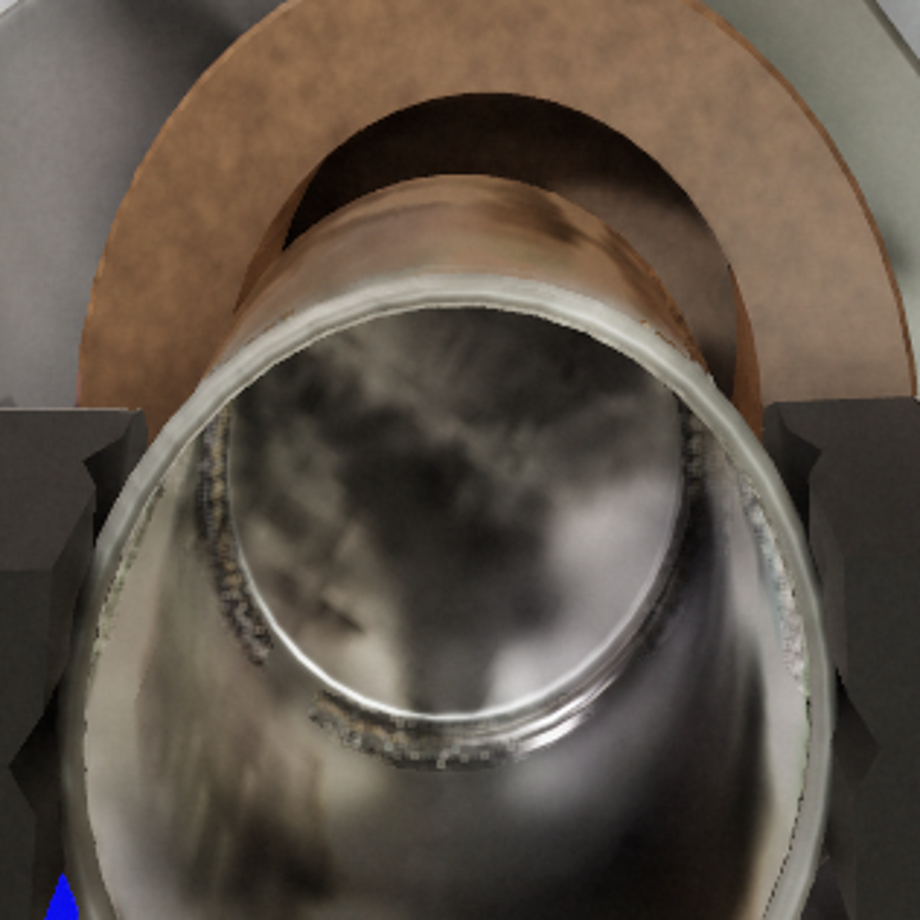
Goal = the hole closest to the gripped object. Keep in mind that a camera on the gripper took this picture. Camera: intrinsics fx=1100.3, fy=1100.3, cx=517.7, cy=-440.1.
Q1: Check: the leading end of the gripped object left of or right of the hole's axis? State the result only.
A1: left
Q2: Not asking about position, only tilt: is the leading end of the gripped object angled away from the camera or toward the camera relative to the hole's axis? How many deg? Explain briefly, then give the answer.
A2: If it were straight, the gripped object would be seen about 23° from end-on
It's seen about 28° from end-on
Its rear end leans 28 - 23 = 5° away from the camera, so its leading end points toward the camera
Final answer: 5° toward
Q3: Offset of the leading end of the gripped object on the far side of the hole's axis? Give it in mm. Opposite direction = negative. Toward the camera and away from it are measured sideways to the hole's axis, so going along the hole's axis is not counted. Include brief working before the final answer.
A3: Leading end at (457, 445), hole at (488, 388)
Gap along the axis ≈ 3.4 mm
Pushed straight in, it lands at (461, 423)
Its miss has a component of 41.8 px away from the camera
Scale that way ≈ 14.76 px/mm
Offset = 41.8 / 14.76 = 2.8 mm
Final answer: +2.8
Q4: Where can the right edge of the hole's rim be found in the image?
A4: (758, 470)
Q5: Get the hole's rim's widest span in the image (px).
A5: 637
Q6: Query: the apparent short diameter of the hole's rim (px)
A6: 538
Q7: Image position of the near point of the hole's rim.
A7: (548, 99)
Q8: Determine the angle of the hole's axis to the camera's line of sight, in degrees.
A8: 21
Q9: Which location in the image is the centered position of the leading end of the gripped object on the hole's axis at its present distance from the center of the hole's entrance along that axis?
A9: (484, 408)
